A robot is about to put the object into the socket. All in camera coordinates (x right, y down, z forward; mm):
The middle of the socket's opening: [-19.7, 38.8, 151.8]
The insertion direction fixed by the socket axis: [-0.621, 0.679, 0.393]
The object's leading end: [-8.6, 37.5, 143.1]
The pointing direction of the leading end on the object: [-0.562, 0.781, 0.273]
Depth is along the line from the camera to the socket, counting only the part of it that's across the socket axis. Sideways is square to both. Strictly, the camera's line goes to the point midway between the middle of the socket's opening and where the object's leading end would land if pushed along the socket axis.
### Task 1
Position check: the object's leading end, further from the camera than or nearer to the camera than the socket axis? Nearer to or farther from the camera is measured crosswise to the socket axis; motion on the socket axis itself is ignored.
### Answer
nearer
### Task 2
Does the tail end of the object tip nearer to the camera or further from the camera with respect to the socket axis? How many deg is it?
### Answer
further, 6°
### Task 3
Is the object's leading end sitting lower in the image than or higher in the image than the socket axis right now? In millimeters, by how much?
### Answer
lower, 8 mm
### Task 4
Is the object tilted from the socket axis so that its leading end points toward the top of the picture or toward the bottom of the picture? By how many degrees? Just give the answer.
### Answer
down, 7°
